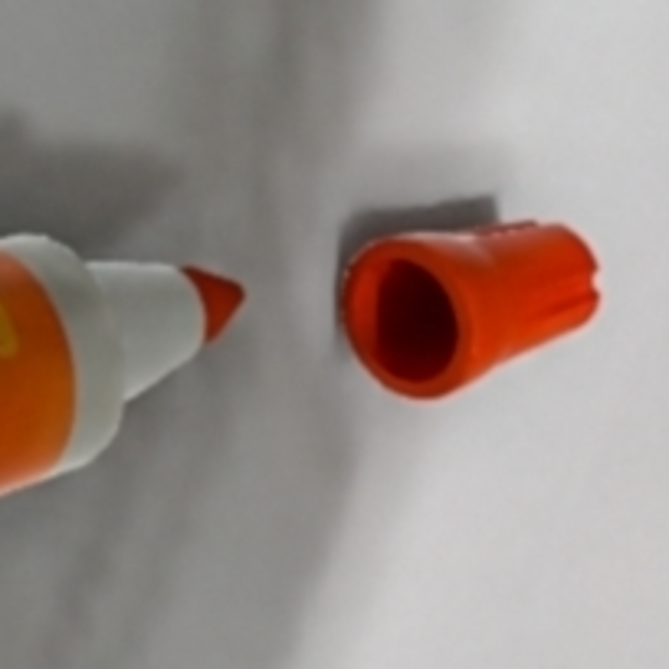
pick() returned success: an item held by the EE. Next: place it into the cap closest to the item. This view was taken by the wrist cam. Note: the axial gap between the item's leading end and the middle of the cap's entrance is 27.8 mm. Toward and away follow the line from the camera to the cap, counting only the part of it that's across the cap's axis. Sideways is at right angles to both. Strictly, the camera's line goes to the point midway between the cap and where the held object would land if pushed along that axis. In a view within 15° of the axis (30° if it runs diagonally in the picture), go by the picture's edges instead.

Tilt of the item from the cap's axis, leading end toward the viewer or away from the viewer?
Toward
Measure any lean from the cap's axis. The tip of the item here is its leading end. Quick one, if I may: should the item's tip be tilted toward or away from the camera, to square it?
Away
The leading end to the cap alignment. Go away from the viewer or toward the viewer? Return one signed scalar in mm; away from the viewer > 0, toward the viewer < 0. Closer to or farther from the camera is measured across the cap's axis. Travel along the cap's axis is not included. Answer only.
5
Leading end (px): [241, 291]
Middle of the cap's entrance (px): [404, 319]
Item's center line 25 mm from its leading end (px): [15, 357]
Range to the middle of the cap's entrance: 17.2 cm
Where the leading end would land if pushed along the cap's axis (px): [428, 243]
